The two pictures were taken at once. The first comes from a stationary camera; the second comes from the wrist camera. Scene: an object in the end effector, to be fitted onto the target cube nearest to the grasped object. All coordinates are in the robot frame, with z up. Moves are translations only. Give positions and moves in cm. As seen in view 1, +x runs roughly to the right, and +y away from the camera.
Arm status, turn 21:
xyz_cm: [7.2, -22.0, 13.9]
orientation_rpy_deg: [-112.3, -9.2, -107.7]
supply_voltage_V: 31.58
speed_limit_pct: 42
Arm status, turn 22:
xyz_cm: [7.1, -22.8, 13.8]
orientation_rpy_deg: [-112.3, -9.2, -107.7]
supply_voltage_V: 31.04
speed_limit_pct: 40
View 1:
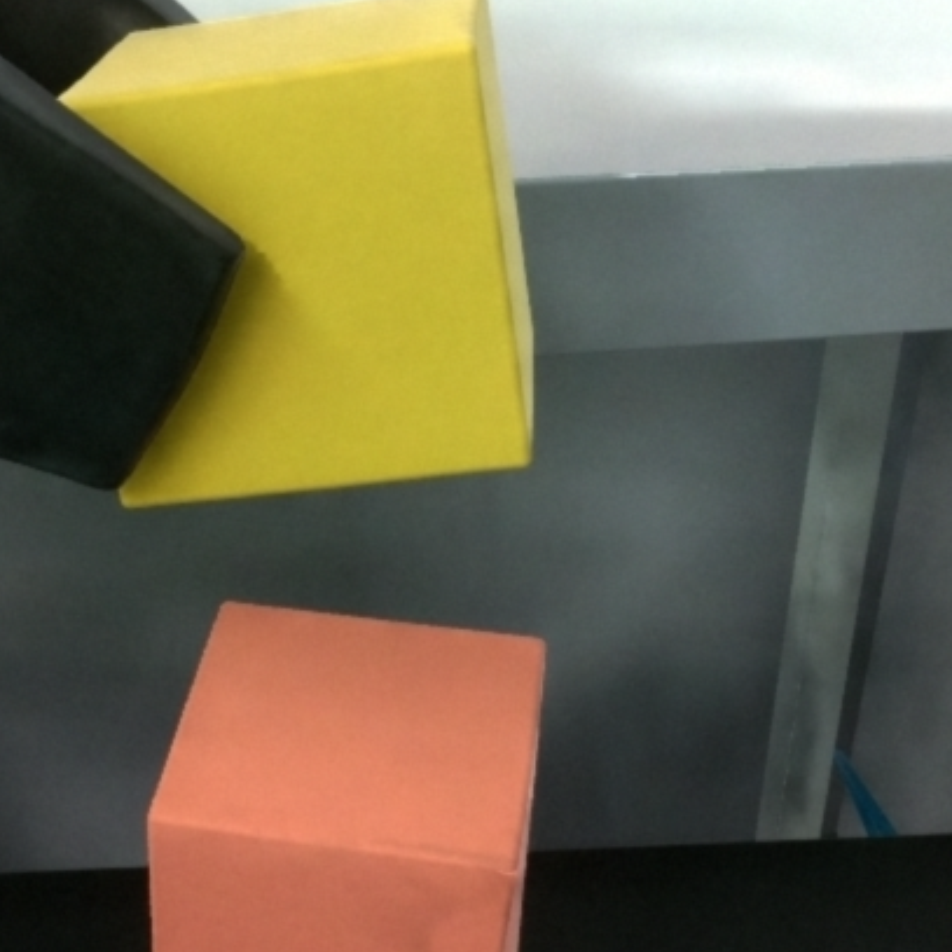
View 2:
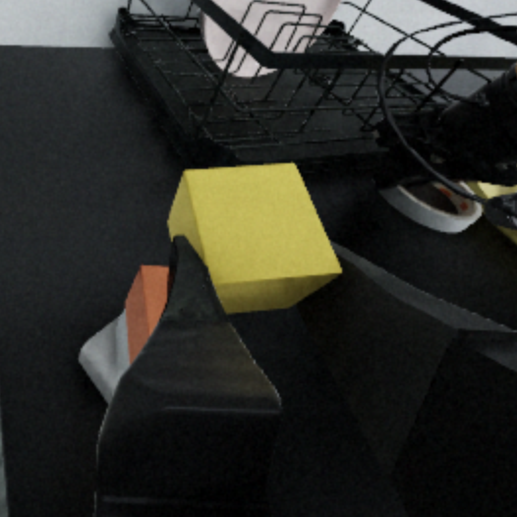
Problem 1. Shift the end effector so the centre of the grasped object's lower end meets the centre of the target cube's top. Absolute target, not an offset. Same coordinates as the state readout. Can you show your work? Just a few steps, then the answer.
Now at [7.1, -22.8, 13.8]
Move by [0.3, 0.2, -3.6]
x: 7.1 + 0.3 = 7.4
y: -22.8 + 0.2 = -22.6
z: 13.8 - 3.6 = 10.2
So: [7.4, -22.6, 10.2]

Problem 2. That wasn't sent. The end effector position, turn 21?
[7.2, -22.0, 13.9]

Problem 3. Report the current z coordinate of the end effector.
13.8
